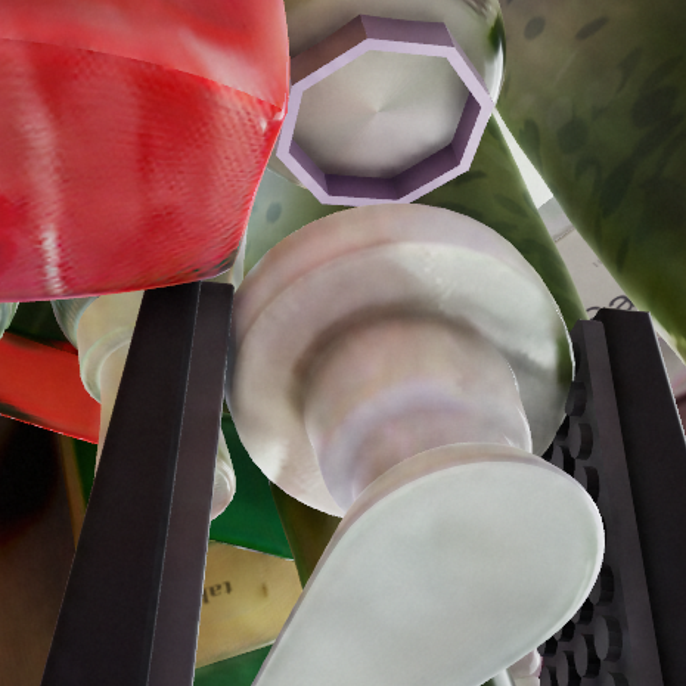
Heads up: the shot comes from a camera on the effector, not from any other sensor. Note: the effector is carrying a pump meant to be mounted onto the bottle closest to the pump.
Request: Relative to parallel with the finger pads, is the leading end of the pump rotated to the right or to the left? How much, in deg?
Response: 4° left
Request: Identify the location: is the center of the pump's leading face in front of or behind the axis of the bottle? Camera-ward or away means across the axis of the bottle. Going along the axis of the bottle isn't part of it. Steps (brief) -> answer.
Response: Leading end at (384, 344), bottle at (384, 130)
Gap along the axis ≈ 32.8 mm
Pushed straight on, it lands at (334, 130)
Its miss has a component of 13.0 px toward the viewer
Scale that way ≈ 6.52 px/mm
Offset = 13.0 / 6.52 = 2.0 mm
Answer: in front
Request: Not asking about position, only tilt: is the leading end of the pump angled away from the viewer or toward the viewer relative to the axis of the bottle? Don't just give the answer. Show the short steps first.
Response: Leading end at (384, 344)
20 mm back along its center line: (422, 498)
If it were straight, that would be at (430, 537)
The difference has a component of 32.3 px toward the viewer
At about 6.59 px/mm, that's 32.3 / 6.59 = 4.9 mm
Its tail end leans asin(4.9 / 20) = 14° that way, so its leading end points away from the viewer
Answer: away
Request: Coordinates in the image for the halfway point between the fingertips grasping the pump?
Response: (384, 362)
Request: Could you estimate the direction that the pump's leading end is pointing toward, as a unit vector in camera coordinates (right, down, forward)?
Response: [-0.07, -0.47, 0.88]
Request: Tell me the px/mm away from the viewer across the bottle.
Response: 6.5
